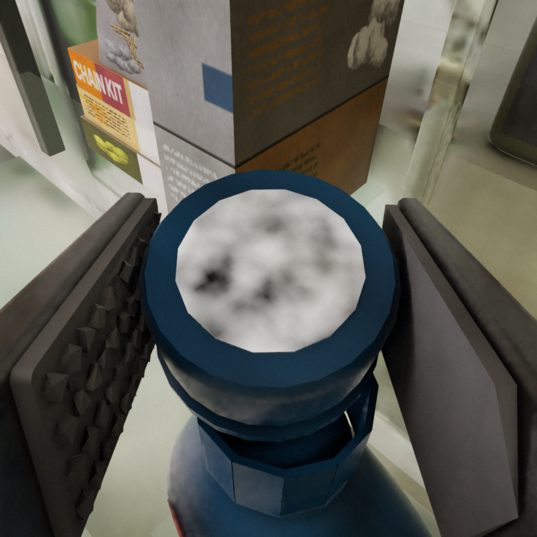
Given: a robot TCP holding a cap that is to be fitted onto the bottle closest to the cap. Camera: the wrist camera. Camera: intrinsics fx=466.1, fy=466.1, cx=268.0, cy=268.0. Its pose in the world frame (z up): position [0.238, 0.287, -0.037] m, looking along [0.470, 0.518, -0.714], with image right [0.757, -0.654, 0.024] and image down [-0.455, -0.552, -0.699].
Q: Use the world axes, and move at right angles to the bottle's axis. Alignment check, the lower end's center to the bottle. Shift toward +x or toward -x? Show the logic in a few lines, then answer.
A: Move to the right ≈ 4.0 mm, along [0.71, -0.70, 0.00]
Move further from the camera ≈ -7.0 mm, along [0.70, 0.71, 0.00]
x: 4.0 × 0.71 + -7.0 × 0.7 = -2.1 mm
Answer: -x

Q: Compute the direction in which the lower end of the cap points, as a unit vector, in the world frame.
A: [0.17, 0.18, -0.97]

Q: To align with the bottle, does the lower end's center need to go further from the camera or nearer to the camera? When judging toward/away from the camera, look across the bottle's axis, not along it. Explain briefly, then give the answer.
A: Lower end at (268, 328), bottle at (285, 382)
Gap along the axis ≈ 7.5 mm
Pushed straight on, it lands at (267, 350)
Its miss has a component of 30.0 px further from the camera
Scale that way ≈ 4.3 px/mm
Offset = 30.0 / 4.3 = 7.0 mm
Answer: nearer

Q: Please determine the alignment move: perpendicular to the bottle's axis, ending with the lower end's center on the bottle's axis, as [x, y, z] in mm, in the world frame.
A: [-2.1, -7.8, 0.0]

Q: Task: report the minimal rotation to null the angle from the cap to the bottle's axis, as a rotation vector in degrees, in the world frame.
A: [-11, 10, 0]

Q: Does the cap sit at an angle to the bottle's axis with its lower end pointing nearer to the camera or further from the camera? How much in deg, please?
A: further, 15°

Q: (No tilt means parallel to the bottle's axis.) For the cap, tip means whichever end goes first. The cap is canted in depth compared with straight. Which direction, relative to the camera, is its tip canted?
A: Away from the camera

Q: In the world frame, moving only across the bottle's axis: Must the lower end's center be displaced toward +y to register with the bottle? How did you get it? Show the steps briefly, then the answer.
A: Move to the right ≈ 4.0 mm, along [0.71, -0.70, 0.00]
Move further from the camera ≈ -7.0 mm, along [0.70, 0.71, 0.00]
y: 4.0 × -0.7 + -7.0 × 0.71 = -7.8 mm
Answer: no

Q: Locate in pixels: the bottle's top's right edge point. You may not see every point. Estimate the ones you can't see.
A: (378, 388)

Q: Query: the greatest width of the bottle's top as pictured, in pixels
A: 185 px

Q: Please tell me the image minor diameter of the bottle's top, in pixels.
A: 164 px

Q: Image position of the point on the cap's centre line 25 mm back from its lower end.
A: (270, 263)

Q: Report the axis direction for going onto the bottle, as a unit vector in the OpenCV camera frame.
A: [-0.02, 0.70, 0.71]

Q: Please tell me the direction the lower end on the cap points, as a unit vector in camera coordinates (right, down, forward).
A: [-0.01, 0.50, 0.87]

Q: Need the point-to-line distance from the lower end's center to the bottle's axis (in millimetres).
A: 8.0 mm
